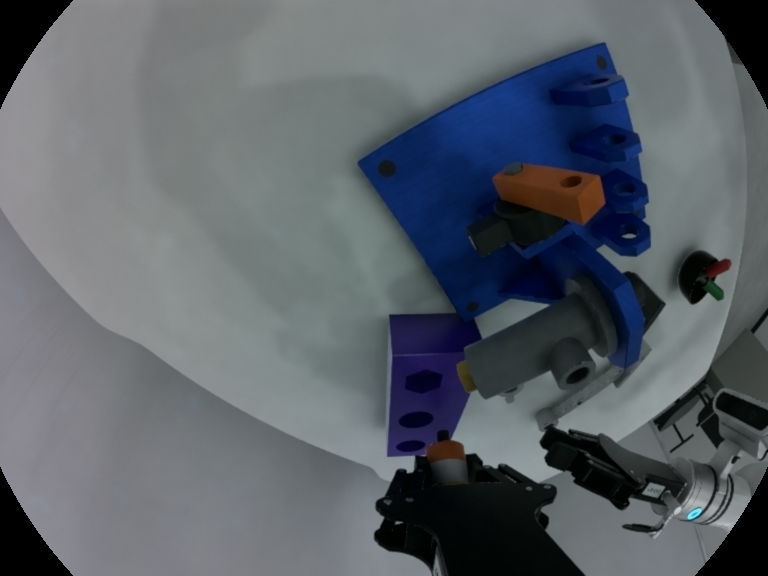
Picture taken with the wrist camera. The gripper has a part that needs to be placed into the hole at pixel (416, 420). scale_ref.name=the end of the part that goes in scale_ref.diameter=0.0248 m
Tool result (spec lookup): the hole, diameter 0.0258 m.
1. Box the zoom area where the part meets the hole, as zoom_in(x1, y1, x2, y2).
zoom_in(370, 380, 520, 530)
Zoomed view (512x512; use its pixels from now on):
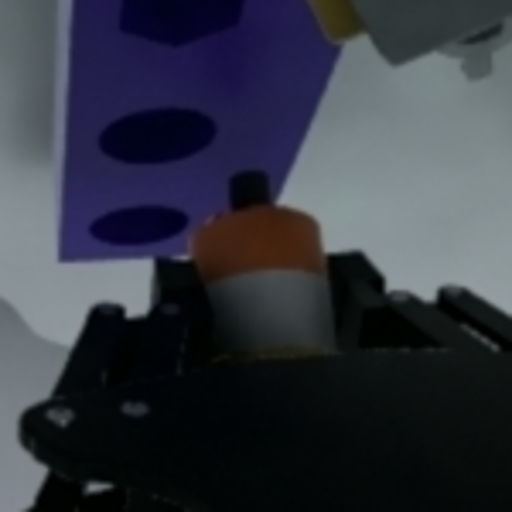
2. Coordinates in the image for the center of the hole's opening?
(157, 137)
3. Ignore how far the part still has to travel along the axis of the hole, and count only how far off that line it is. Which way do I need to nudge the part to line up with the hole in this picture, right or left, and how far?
Left, 18 mm
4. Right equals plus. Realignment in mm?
-18 mm
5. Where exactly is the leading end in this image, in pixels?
(248, 178)
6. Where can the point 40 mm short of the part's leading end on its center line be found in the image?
(264, 351)
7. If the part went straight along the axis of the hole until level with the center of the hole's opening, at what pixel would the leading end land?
(240, 131)
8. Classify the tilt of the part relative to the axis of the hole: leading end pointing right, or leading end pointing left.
Right
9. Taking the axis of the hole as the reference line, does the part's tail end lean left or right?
Left
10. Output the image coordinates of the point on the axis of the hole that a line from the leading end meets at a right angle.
(163, 185)
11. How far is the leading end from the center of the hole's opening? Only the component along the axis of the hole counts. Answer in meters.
0.012 m
